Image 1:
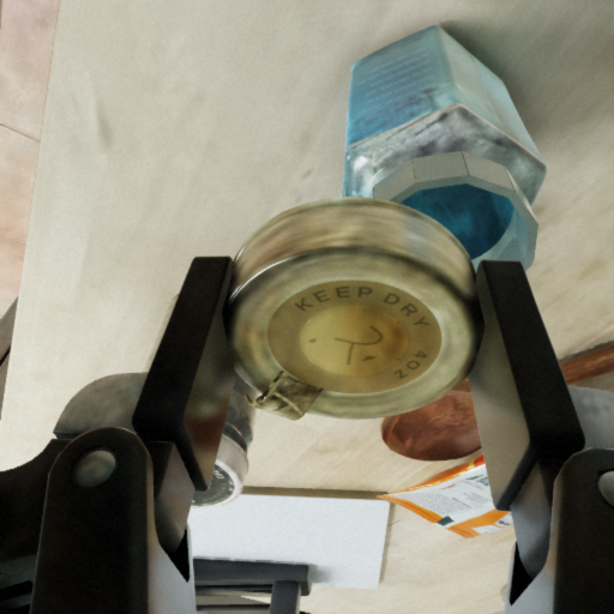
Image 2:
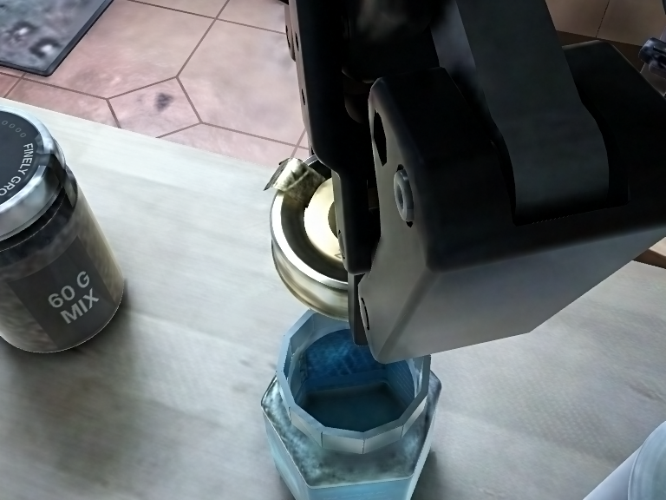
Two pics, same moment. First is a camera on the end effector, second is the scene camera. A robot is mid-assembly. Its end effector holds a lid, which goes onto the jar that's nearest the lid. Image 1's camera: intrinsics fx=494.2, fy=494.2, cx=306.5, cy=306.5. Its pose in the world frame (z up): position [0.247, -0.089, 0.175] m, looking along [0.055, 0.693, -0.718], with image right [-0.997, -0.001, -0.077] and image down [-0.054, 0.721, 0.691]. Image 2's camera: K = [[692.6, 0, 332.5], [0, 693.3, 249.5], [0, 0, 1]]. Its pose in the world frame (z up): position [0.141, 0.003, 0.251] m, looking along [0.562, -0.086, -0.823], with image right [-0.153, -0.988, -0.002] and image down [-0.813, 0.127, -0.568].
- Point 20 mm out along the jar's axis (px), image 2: (355, 328)
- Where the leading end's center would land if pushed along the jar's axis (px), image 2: (360, 290)
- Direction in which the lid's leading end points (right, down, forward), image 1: [0.07, -0.70, 0.71]
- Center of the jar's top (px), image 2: (354, 363)
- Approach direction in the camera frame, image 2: [0.00, 0.57, 0.82]
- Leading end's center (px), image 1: (350, 300)
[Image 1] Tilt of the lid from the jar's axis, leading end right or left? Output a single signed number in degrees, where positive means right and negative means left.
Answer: 0
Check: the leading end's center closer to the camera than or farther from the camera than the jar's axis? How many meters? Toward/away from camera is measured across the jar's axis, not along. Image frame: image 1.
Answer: Closer, 0.0105 m
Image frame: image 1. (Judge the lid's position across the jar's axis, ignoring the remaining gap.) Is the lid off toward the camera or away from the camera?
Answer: toward the camera
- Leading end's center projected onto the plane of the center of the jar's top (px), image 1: (351, 230)
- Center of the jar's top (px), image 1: (444, 255)
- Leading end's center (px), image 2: (363, 241)
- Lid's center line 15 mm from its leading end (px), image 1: (349, 358)
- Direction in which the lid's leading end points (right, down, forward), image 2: [0.02, 0.56, 0.83]
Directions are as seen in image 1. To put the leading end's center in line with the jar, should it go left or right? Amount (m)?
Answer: Right, 0.0211 m
